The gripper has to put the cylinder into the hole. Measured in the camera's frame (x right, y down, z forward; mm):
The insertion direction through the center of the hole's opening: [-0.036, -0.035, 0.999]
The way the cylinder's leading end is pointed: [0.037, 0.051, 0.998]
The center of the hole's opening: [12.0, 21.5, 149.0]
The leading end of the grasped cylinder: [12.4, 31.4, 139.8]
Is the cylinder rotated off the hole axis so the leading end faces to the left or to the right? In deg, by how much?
Right, 4°
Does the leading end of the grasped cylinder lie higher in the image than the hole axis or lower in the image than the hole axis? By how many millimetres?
Lower, 9.6 mm
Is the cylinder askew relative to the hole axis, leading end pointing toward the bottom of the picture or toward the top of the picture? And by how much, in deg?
Down, 5°
